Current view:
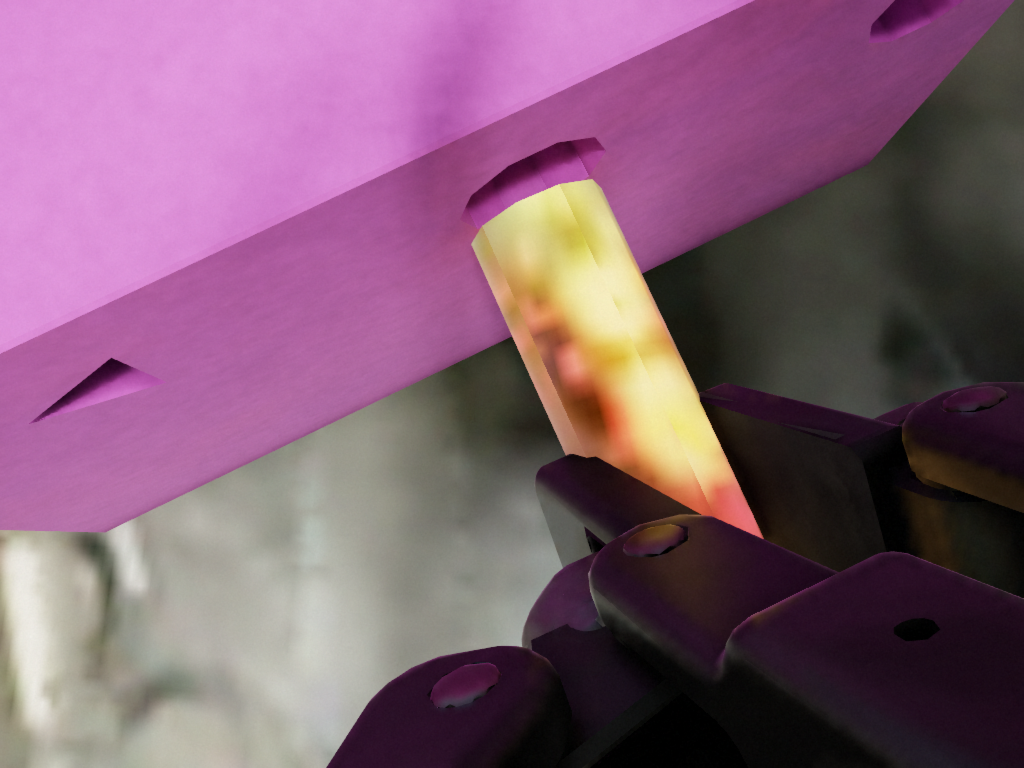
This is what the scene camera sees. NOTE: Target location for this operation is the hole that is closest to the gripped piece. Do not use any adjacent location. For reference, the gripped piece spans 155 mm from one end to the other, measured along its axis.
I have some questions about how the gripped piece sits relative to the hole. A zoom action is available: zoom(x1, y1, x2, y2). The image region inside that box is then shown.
zoom(320, 60, 780, 520)
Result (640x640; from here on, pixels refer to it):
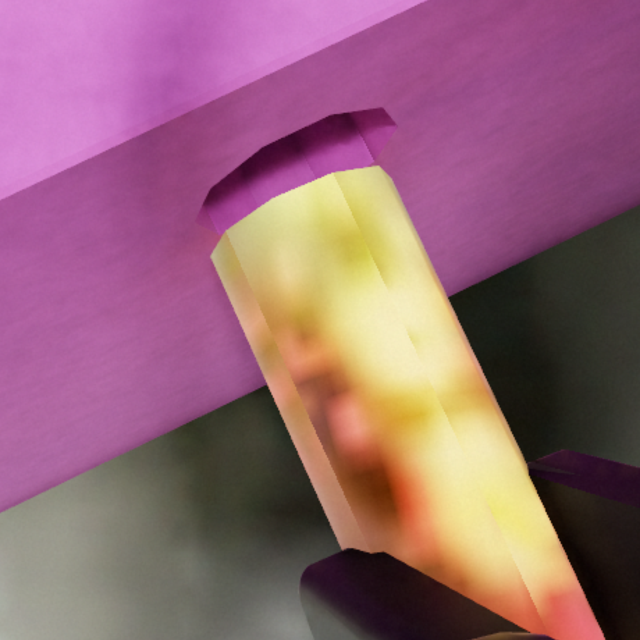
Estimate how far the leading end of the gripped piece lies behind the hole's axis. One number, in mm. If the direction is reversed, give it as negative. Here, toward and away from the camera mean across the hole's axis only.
4.4
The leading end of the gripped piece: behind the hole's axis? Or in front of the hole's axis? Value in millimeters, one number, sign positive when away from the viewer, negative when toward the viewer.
4.4
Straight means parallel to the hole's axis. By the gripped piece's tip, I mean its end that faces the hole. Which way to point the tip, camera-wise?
Away from the camera.
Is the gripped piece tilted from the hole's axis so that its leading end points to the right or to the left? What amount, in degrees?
2.6 degrees right
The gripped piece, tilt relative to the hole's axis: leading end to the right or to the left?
Right
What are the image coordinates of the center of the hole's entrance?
(296, 174)
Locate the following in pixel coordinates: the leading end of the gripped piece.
(300, 214)
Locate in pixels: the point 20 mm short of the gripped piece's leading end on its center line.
(391, 414)
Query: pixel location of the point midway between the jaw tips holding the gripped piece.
(463, 607)
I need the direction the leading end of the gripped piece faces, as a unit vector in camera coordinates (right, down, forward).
[-0.40, -0.91, 0.11]
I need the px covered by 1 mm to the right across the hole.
11.5
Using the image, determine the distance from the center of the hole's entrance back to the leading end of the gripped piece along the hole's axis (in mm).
2.0
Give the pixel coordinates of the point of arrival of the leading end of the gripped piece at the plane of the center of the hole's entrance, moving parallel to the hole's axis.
(290, 195)
